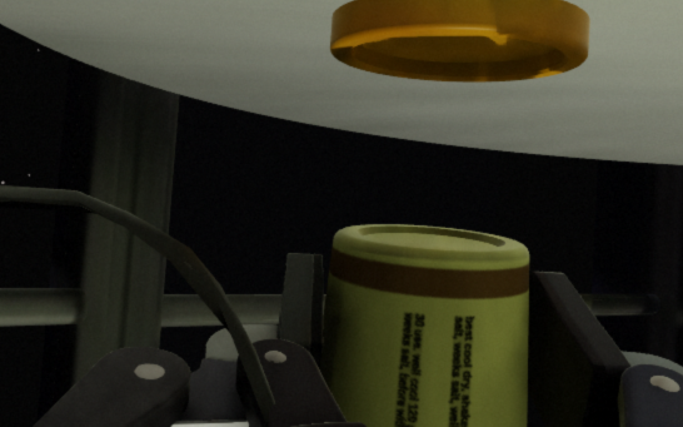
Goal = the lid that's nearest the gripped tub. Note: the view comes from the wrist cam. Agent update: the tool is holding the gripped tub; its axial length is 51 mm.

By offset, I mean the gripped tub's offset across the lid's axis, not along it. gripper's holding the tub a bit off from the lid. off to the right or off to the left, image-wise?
to the left
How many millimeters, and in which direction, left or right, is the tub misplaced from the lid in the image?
2.8 mm, left
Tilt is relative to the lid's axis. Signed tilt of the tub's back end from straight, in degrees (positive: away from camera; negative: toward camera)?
+7°
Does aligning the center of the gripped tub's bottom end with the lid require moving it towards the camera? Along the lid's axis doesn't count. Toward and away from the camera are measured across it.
No
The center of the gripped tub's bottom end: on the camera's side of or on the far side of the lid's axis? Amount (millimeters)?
Camera's side, 3.6 mm
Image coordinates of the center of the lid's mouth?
[454, 59]
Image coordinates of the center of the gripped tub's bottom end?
[430, 235]
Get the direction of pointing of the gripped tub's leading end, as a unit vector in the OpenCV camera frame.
[0.05, -1.00, -0.07]
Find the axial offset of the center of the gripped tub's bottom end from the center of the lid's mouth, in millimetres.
35.8 mm
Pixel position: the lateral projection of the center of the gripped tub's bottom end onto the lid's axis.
[444, 236]
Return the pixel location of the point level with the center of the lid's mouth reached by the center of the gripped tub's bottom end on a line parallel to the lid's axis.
[441, 54]
